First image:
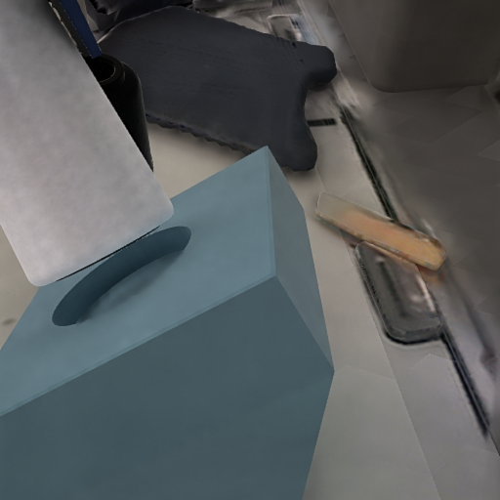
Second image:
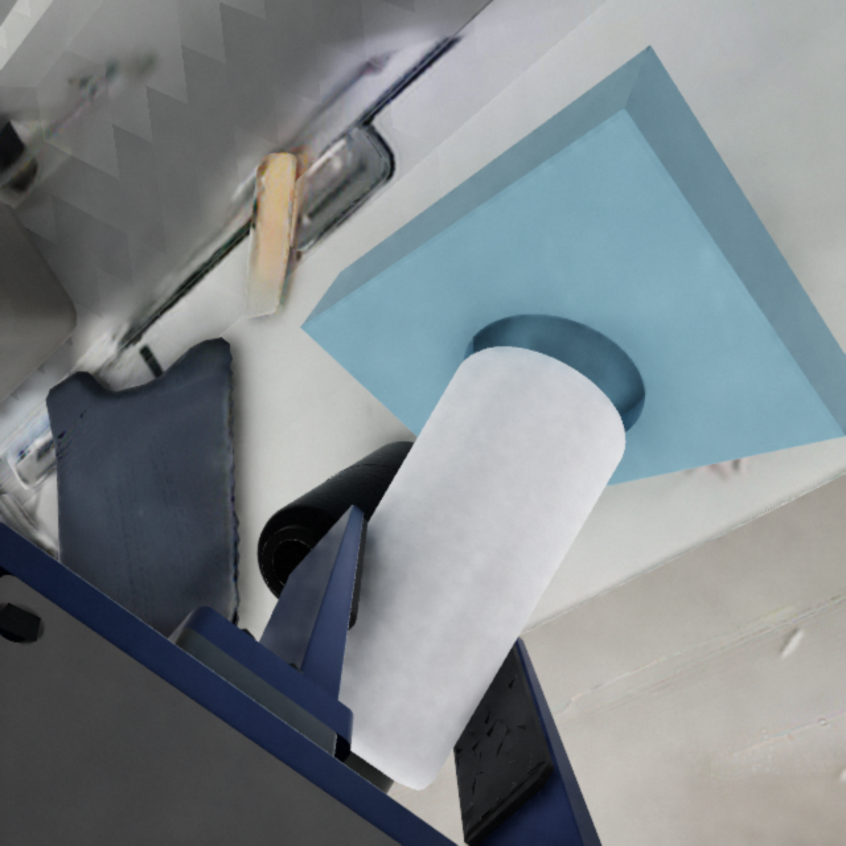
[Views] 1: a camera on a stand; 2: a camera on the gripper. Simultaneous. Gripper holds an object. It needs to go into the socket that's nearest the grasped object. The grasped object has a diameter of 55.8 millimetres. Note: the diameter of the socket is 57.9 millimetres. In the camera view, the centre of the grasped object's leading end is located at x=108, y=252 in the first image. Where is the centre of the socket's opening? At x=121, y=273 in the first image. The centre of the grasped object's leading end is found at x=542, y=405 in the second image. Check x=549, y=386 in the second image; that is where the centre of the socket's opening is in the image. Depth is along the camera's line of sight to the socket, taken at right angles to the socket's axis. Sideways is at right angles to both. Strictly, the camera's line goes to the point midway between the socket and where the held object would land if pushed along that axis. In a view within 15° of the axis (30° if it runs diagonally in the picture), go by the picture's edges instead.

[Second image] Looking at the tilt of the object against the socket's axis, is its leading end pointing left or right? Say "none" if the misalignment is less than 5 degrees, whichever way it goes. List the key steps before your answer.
Leading end at x=542, y=405
50 mm back along its center line: x=464, y=539
If it were straight, that would be at x=493, y=541
The difference has a component of 28.0 px left
At about 3.74 px/mm, that's 28.0 / 3.74 = 7.5 mm
Its tail end leans asin(7.5 / 50) = 9° that way, so its leading end points right
Answer: right
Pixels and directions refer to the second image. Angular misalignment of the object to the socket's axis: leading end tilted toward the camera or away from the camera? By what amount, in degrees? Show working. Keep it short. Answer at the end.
If it were straight, the object would be seen about 50° from end-on
It's seen about 58° from end-on
Its tail end leans 58 - 50 = 8° away from the camera, so its leading end points toward the camera
Answer: 8 degrees toward
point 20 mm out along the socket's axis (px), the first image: x=89, y=227
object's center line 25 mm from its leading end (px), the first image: x=72, y=189
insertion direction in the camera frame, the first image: [0.50, 0.80, 0.33]
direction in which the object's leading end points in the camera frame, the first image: [0.46, 0.88, 0.15]
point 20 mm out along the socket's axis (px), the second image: x=532, y=433
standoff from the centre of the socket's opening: 9.1 mm
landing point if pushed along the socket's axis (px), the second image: x=549, y=385
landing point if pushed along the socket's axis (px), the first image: x=122, y=273
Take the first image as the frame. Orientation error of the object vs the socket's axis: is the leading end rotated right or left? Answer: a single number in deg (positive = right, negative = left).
-6
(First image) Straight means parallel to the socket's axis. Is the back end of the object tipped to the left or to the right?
right
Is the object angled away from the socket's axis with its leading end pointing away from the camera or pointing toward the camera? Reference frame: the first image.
toward
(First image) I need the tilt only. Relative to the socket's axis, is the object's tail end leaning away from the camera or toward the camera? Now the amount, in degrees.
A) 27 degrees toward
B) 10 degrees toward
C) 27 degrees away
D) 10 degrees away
D
